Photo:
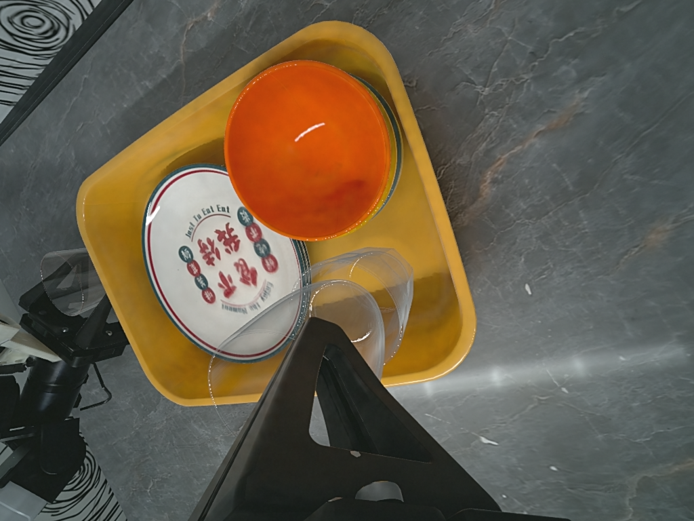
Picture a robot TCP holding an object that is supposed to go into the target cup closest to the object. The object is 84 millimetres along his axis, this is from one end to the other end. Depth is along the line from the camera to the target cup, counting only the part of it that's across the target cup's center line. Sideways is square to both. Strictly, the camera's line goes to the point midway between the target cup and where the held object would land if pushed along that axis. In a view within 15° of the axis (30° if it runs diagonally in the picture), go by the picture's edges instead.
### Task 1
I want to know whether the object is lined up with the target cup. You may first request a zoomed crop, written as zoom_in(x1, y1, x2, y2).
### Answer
zoom_in(220, 190, 450, 420)
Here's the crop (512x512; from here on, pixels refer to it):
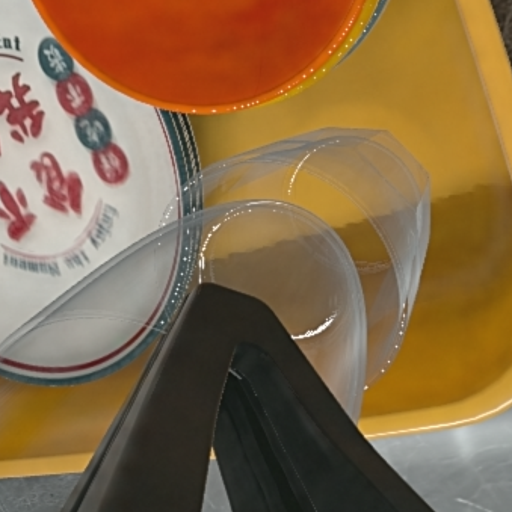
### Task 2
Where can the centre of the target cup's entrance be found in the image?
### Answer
(272, 287)
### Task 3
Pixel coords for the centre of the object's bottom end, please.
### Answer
(276, 274)
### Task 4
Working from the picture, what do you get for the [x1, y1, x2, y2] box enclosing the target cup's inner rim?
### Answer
[160, 162, 399, 403]
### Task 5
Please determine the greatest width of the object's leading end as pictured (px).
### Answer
166
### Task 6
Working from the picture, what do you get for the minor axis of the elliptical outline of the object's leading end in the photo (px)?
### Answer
138
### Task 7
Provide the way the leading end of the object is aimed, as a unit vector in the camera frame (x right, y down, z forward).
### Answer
[0.31, -0.34, 0.89]
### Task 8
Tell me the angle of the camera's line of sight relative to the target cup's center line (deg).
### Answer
34
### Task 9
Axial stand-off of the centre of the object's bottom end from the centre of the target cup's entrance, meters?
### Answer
0.0109 m
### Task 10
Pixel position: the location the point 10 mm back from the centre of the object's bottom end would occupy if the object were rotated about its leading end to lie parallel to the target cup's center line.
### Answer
(262, 289)
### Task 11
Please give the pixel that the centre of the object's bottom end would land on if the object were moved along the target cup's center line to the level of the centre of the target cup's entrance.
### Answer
(291, 260)
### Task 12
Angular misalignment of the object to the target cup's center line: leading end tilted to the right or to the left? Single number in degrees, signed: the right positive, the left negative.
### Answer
-6
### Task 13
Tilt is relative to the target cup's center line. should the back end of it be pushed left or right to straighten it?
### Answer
left
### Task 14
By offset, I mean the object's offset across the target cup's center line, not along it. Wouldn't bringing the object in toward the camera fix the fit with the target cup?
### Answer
No
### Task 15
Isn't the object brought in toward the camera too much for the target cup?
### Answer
Yes
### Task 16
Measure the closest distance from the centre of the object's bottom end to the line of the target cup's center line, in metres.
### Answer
0.0119
